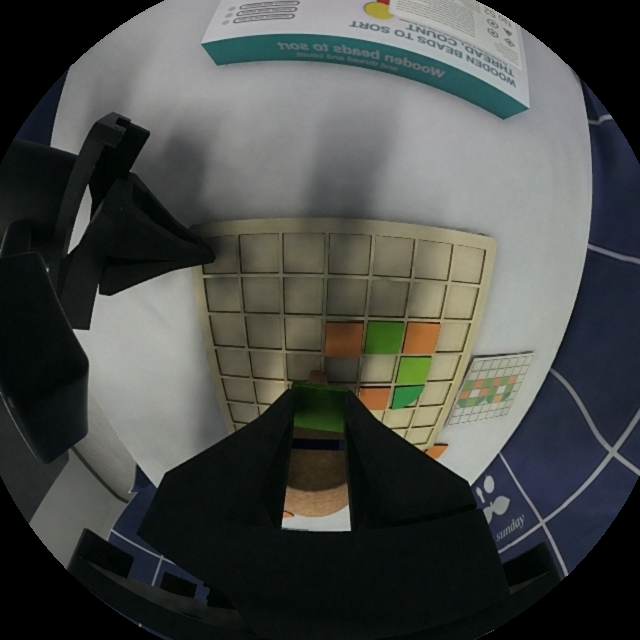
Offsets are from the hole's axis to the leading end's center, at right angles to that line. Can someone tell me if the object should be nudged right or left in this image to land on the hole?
It should be nudged left.

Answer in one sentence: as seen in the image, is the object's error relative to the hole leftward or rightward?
Its error is rightward.

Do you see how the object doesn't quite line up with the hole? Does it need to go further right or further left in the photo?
It needs to go further left.

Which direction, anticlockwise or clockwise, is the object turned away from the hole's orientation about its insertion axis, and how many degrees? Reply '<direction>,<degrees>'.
clockwise,7

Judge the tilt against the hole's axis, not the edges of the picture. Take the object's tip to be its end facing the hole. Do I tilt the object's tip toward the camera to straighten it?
No.

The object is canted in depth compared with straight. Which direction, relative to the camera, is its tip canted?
Toward the camera

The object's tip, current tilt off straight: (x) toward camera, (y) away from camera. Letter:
x
